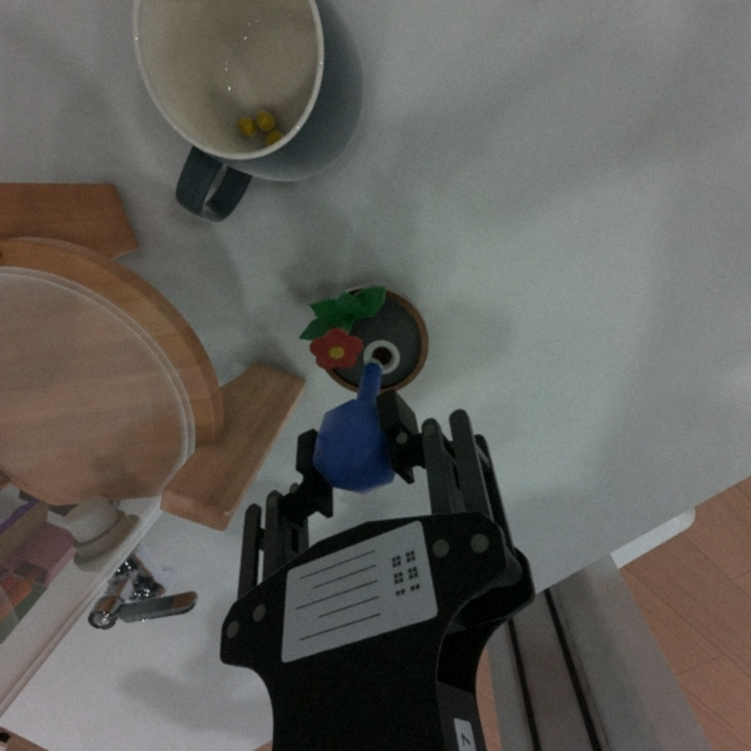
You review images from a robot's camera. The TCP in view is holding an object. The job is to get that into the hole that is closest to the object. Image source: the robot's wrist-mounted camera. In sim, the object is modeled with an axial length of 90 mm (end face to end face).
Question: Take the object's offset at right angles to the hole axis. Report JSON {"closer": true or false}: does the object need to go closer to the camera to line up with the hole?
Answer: {"closer": false}
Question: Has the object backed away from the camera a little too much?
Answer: No
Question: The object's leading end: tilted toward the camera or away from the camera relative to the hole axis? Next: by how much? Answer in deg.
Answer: toward, 2.5°
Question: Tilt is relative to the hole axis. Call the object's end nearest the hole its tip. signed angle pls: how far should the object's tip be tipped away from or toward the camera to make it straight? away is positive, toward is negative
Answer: +2.5°
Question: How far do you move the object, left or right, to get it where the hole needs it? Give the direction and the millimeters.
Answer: 3.6 mm right
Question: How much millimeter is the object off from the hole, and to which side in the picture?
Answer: 3.6 mm to the left
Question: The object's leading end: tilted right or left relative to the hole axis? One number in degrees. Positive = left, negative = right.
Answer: 1.6
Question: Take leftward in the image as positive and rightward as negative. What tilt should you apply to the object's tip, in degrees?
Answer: -1.6°
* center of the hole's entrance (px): (381, 357)
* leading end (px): (373, 365)
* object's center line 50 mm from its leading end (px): (364, 414)
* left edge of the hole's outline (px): (369, 354)
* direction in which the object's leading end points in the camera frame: [0.08, -0.45, 0.89]
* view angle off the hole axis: 22.2°
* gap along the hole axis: 22.4 mm
